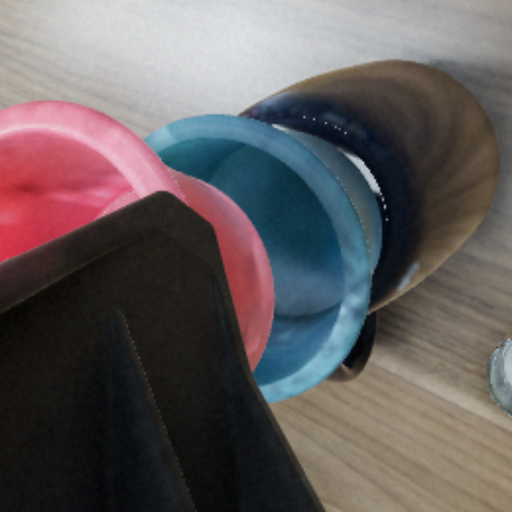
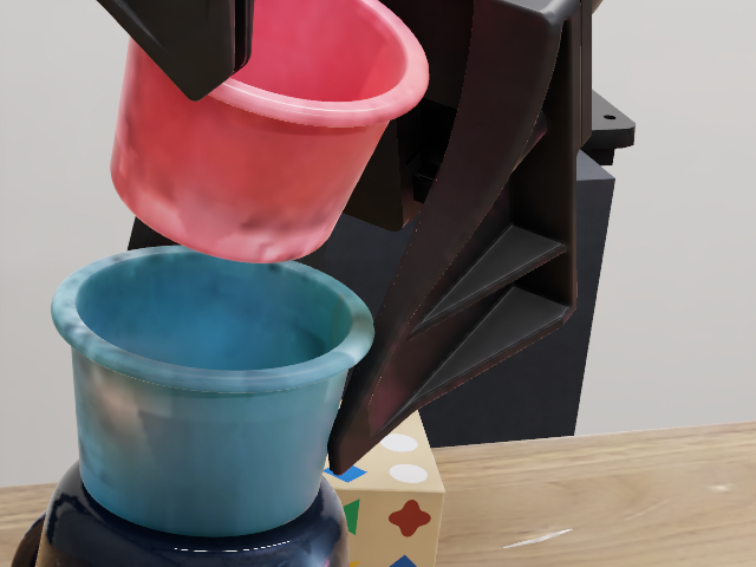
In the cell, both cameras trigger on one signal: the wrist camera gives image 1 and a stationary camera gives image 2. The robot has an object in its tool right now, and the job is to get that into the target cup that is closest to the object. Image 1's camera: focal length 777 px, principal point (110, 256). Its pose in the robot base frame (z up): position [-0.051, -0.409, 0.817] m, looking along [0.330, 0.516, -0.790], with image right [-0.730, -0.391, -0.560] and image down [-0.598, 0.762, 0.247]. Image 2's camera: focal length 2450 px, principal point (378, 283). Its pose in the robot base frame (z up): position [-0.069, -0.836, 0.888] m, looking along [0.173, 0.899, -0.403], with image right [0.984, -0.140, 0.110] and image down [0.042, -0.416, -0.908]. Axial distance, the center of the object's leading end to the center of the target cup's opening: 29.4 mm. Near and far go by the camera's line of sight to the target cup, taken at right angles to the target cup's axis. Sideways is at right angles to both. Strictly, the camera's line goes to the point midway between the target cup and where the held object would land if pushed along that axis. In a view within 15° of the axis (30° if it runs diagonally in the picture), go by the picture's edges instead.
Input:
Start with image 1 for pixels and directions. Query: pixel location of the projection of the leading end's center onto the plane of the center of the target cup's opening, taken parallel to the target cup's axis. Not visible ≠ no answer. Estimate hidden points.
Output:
(224, 261)
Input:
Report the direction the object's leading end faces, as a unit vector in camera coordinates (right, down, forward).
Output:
[0.59, 0.00, 0.81]
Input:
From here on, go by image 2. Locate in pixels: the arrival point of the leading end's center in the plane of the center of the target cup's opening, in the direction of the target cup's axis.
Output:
(210, 312)
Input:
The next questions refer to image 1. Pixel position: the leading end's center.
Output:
(165, 295)
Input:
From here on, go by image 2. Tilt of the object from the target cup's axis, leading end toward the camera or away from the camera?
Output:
away
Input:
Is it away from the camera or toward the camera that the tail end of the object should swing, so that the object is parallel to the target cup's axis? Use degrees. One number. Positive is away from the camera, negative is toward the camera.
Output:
10
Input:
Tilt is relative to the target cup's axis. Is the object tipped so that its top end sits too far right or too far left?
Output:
right
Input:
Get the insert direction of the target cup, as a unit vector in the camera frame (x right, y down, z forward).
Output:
[-0.11, 0.91, 0.40]
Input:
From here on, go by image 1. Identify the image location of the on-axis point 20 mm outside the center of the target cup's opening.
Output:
(177, 289)
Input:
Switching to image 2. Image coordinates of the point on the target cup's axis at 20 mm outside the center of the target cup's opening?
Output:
(221, 229)
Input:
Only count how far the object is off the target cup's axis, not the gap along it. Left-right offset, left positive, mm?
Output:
0.7 mm
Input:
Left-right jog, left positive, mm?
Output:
-0.7 mm
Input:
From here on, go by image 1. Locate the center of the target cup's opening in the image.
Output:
(216, 266)
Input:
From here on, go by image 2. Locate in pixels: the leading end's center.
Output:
(221, 196)
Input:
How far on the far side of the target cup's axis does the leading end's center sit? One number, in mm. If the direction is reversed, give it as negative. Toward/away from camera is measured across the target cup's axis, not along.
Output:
-2.8
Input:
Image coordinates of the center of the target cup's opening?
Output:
(214, 307)
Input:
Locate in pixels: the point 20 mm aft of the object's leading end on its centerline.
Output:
(244, 124)
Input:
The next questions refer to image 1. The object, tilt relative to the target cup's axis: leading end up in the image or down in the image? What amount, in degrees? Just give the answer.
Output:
down, 13°
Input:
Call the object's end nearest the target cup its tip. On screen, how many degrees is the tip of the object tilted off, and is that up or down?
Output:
13°, down
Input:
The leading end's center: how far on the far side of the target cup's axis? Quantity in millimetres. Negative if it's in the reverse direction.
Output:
-2.8
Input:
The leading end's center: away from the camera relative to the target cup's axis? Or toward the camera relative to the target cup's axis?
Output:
toward
